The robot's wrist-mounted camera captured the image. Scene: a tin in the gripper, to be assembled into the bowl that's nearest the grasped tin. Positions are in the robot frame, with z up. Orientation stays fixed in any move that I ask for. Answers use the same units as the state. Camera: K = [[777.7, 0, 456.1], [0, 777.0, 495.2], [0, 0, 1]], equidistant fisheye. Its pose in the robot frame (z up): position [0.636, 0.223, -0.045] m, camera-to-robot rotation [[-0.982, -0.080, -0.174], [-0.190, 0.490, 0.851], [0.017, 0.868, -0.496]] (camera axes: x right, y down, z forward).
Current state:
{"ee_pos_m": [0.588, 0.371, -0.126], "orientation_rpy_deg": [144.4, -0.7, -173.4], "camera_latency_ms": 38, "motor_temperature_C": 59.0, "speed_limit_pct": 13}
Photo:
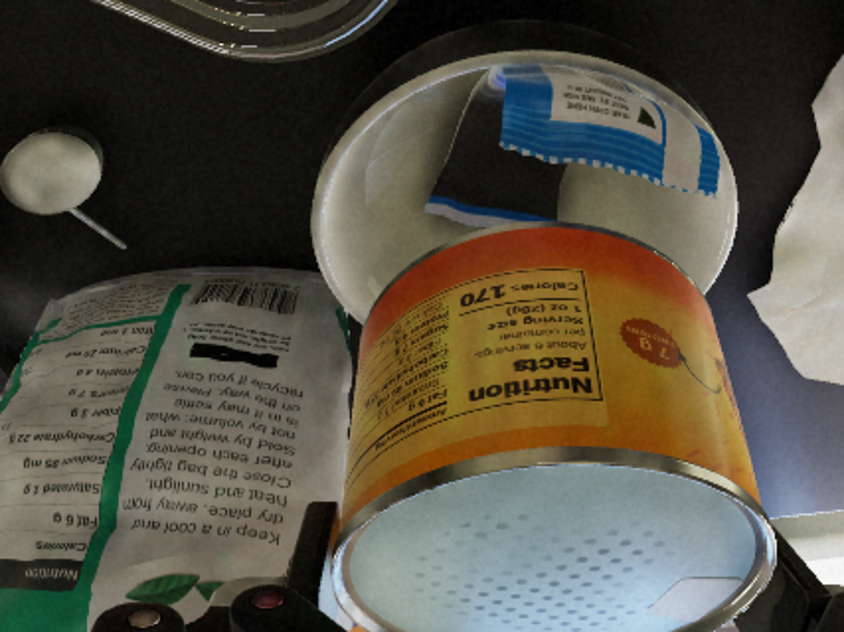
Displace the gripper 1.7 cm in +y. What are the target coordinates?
[0.588, 0.388, -0.126]

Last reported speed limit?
13%

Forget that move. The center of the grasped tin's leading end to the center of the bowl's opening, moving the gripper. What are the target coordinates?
[0.587, 0.371, -0.169]
